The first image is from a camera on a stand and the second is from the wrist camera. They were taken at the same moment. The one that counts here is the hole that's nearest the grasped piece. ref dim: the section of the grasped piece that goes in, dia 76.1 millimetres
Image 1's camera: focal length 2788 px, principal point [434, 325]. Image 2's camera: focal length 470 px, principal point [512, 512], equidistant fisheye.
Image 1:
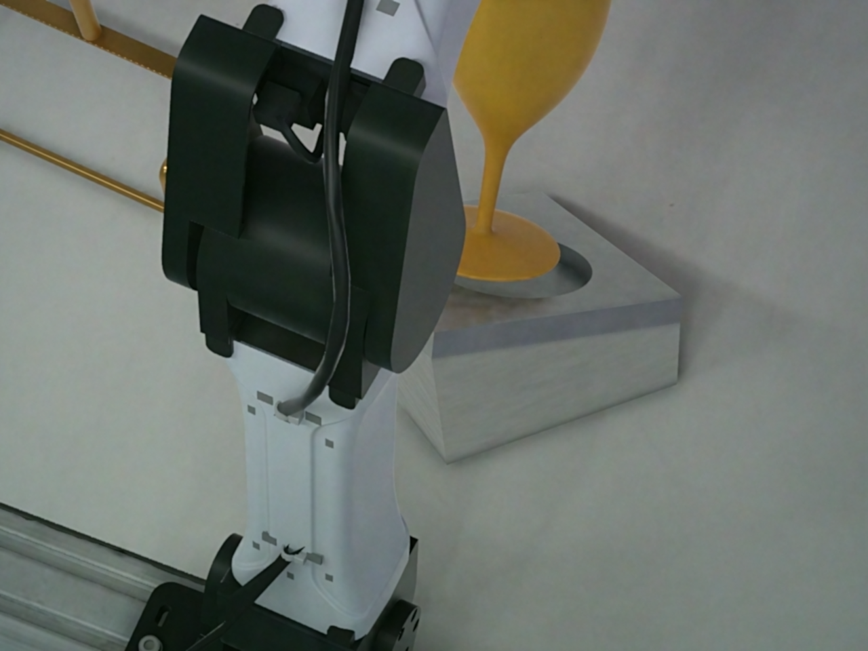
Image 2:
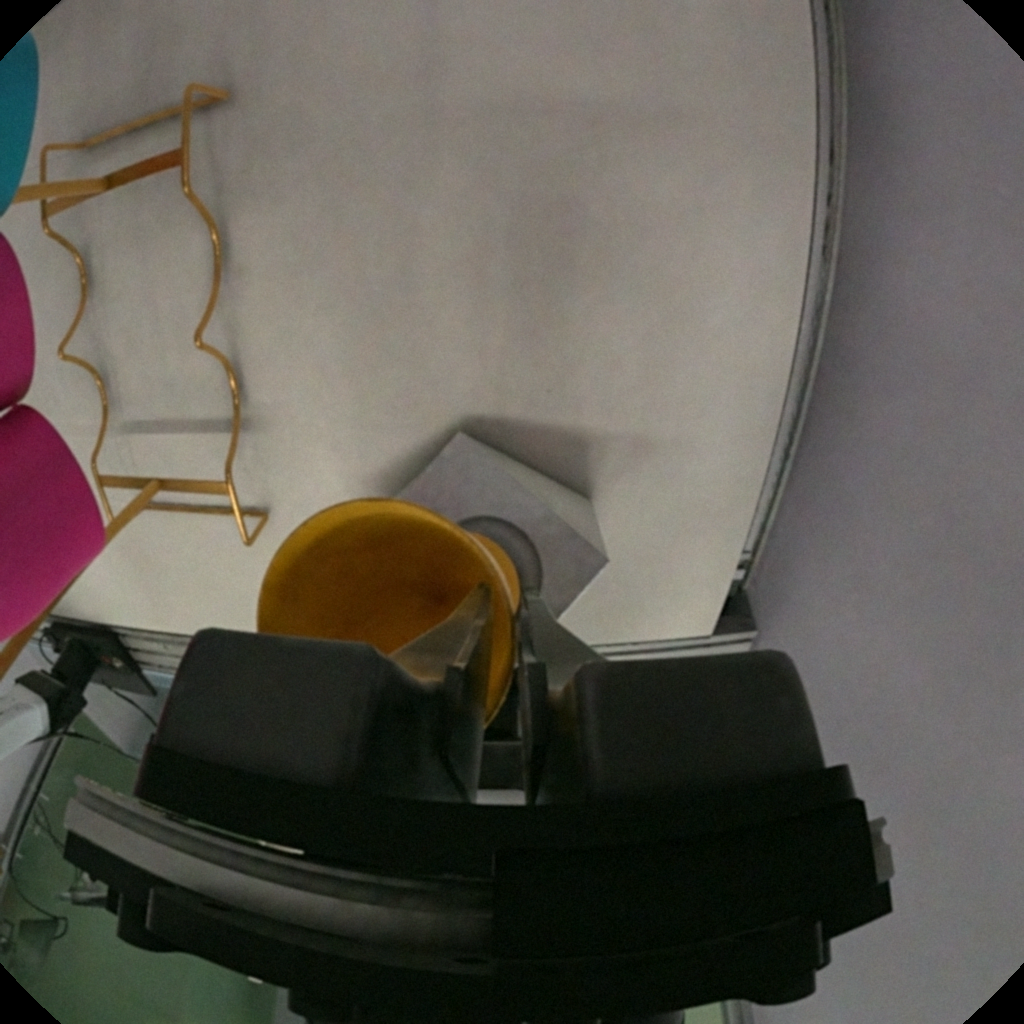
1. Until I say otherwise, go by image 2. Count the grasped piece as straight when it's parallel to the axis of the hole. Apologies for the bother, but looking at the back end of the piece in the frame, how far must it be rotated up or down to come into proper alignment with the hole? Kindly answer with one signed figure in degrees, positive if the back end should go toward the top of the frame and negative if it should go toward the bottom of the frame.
+2°
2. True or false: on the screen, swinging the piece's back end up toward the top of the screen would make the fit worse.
False
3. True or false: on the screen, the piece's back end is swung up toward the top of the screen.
False
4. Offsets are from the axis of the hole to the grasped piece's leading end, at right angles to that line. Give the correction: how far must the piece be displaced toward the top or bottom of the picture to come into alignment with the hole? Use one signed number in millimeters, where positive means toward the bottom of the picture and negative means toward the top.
-10.2 mm
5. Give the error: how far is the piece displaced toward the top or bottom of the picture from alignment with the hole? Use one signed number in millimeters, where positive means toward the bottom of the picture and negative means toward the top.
+10.2 mm
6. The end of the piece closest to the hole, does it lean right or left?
It leans left.
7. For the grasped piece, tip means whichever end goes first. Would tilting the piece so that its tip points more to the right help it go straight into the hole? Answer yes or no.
yes
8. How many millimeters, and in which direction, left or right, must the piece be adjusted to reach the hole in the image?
12.8 mm, right
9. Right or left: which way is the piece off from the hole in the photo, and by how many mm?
Left, 12.8 mm
